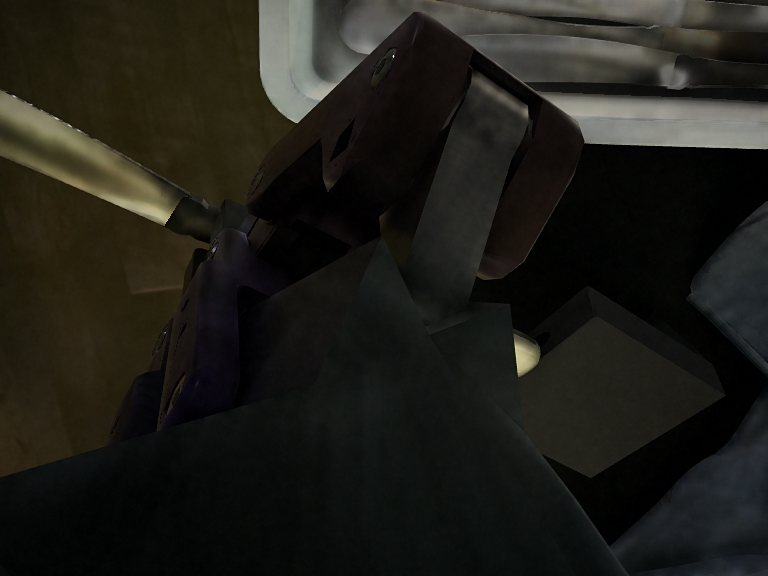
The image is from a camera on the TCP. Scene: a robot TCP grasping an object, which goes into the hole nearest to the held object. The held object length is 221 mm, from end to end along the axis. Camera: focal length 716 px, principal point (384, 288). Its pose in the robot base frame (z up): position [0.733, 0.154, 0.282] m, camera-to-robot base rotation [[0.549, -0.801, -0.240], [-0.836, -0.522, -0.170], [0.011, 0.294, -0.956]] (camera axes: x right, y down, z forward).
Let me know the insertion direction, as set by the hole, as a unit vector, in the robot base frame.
[0.00, -0.98, -0.22]
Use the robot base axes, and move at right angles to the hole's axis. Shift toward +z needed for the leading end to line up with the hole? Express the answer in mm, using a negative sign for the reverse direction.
-11
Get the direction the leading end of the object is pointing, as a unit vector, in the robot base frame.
[0.03, -0.95, -0.32]
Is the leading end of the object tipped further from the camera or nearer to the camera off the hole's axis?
Further
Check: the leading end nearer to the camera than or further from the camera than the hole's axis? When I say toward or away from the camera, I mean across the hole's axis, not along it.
Nearer
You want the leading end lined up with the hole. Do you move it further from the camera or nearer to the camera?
Further
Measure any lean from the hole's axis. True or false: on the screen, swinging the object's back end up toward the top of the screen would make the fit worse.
False
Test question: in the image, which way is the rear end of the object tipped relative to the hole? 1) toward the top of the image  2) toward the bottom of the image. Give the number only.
2
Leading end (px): (530, 367)
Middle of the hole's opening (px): (526, 352)
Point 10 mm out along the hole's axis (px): (503, 339)
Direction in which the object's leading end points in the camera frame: [0.81, 0.37, 0.46]
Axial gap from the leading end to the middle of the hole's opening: 3 mm
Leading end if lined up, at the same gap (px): (520, 348)
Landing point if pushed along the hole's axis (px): (537, 371)
